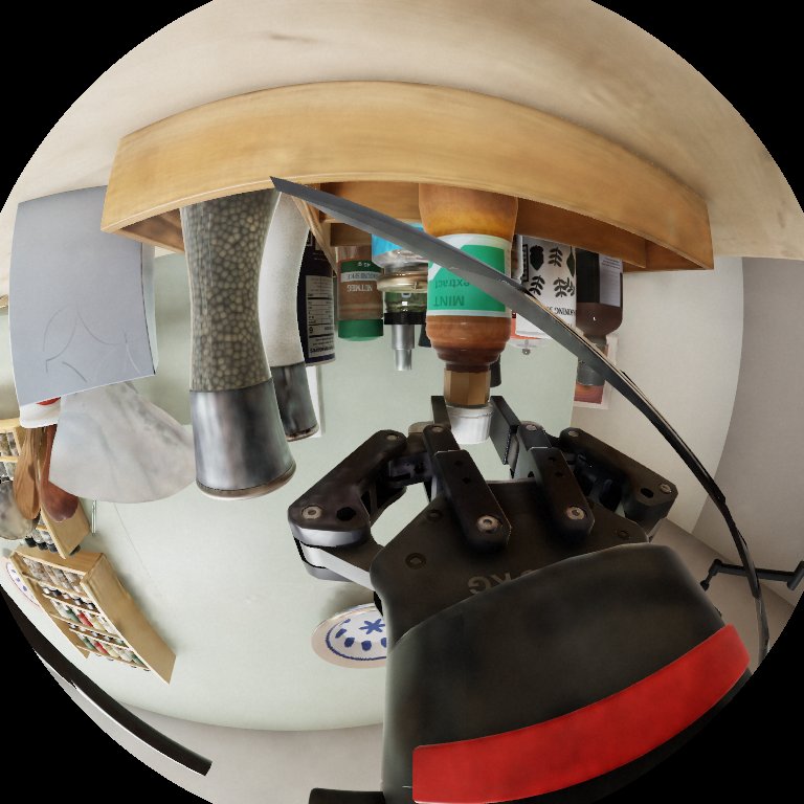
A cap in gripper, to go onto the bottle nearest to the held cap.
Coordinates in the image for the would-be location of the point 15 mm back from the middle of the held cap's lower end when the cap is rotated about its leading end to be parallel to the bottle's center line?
[464, 428]
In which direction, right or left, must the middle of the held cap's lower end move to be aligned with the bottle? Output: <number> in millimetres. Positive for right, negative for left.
0.0
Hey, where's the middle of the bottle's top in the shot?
[466, 399]
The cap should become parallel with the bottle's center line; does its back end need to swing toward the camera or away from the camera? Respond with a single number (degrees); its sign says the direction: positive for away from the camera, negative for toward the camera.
+4
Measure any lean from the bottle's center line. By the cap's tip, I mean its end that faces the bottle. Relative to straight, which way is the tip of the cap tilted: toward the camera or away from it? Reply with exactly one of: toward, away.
away
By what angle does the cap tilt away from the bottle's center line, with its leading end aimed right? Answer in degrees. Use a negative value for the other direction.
0
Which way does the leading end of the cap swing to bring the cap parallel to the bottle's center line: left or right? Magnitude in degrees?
0°
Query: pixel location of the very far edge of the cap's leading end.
[466, 398]
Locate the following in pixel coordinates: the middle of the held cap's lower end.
[466, 403]
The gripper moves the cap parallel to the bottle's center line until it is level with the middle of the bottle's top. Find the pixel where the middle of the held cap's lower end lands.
[466, 397]
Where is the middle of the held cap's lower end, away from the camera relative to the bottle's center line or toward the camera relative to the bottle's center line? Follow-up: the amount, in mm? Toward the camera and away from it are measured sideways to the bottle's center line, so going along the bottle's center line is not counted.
Unclear from this view: somewhere between 1.0 mm away and 11.0 mm away. I'd look again from closer, or from another side.
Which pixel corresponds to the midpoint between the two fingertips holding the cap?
[464, 411]
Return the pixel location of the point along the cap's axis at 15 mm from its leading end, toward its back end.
[464, 429]
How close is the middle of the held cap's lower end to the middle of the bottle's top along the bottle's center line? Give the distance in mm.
3.1 mm
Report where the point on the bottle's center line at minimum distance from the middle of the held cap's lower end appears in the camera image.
[466, 404]
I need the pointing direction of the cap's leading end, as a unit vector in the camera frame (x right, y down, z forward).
[0.01, -0.98, -0.20]
